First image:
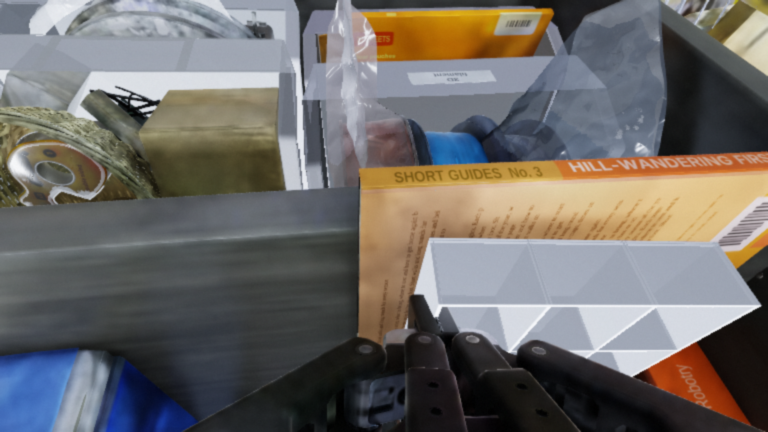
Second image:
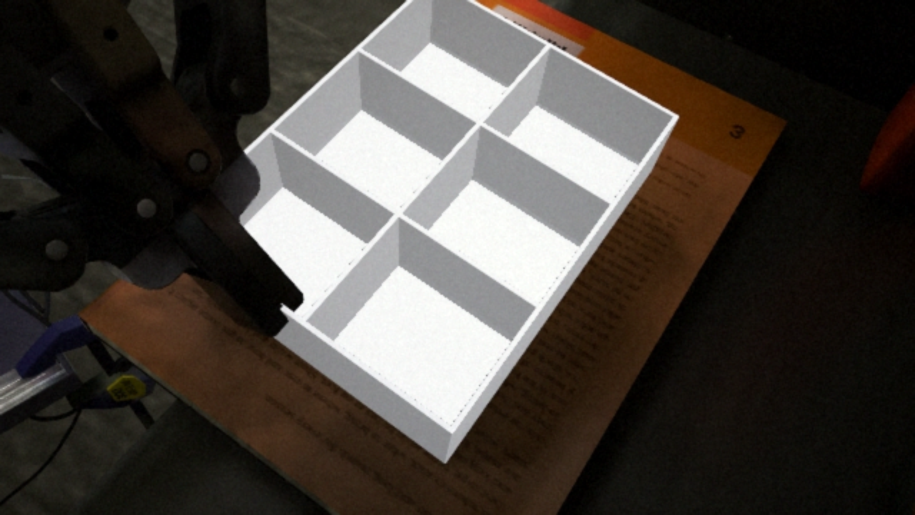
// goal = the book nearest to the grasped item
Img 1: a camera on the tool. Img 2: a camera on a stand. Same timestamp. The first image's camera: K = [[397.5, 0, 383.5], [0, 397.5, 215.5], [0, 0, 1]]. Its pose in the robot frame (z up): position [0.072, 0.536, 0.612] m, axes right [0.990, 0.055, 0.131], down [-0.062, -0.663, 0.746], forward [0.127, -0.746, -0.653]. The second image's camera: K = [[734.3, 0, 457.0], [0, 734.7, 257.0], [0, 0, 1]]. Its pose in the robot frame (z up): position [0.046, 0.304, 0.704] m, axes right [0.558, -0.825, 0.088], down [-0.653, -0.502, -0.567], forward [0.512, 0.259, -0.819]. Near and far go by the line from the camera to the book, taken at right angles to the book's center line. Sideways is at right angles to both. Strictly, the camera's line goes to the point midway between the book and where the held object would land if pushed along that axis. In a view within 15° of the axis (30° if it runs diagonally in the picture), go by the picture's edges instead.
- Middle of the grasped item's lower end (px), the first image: (534, 293)
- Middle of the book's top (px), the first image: (565, 277)
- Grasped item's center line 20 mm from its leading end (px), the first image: (546, 333)
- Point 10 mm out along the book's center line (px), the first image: (574, 294)
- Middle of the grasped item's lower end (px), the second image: (435, 220)
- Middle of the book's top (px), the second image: (483, 202)
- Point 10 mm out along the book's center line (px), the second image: (487, 183)
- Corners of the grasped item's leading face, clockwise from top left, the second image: (189, 276), (428, 42), (651, 171), (445, 464)
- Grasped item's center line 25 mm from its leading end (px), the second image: (440, 174)
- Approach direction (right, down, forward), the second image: [-0.09, 0.57, 0.82]
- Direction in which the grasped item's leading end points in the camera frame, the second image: [-0.08, 0.47, 0.88]
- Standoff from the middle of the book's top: 9.8 mm
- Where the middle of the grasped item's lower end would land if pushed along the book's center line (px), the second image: (433, 239)
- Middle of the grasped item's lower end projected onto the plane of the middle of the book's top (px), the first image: (527, 275)
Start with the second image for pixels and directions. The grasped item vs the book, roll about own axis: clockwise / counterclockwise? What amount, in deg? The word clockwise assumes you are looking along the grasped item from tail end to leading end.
0°
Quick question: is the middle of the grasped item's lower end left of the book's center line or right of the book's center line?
Left
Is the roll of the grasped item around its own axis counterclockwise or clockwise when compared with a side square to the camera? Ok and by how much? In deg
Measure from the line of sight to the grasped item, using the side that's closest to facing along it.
Clockwise, 31°
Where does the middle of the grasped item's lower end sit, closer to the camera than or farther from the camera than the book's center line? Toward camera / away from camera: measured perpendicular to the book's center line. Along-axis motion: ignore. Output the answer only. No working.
Closer
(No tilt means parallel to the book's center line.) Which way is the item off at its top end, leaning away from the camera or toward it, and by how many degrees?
Toward the camera, 6°
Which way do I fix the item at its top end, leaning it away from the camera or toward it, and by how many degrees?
Away from the camera, 6°
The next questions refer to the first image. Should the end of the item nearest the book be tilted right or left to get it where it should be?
left
